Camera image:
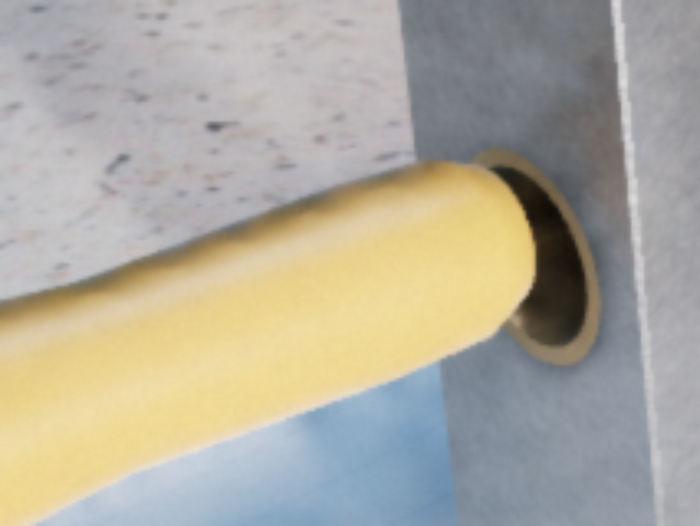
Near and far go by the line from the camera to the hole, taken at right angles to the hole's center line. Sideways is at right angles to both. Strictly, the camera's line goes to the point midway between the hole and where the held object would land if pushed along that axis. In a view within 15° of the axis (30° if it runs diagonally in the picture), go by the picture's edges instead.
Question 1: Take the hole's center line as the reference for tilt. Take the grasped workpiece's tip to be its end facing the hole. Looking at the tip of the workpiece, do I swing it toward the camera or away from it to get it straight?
Toward
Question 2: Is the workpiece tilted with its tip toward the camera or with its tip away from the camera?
It's tilted 3° with its tip away from the camera.
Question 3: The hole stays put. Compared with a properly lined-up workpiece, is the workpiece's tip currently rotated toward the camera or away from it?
The tip is rotated 3° away from the camera.
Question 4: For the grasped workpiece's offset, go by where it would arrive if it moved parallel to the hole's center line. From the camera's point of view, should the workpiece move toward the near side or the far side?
Toward the far side.
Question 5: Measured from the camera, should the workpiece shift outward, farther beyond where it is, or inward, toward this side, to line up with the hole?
Outward
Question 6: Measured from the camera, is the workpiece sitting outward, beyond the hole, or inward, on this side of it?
Inward
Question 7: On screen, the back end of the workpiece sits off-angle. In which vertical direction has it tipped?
Up
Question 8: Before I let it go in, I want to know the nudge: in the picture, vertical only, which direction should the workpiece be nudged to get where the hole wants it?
Down
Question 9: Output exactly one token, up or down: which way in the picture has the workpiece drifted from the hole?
up
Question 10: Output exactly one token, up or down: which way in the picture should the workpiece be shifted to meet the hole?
down
